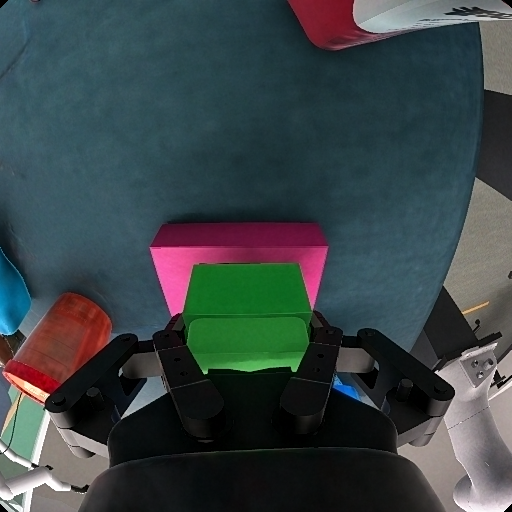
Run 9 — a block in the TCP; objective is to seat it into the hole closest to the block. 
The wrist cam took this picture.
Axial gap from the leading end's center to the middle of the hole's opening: 24 mm
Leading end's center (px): (246, 300)
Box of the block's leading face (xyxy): [192, 262, 299, 327]
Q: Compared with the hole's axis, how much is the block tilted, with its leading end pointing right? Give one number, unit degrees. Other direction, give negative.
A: -1
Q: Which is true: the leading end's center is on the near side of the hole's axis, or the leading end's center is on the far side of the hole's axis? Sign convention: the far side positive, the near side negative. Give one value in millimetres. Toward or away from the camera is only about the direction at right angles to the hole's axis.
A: -22
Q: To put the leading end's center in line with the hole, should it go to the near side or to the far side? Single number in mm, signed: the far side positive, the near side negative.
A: +22
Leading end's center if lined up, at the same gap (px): (246, 320)
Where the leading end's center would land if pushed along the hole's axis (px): (246, 275)
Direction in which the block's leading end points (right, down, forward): [-0.04, -0.61, 0.79]
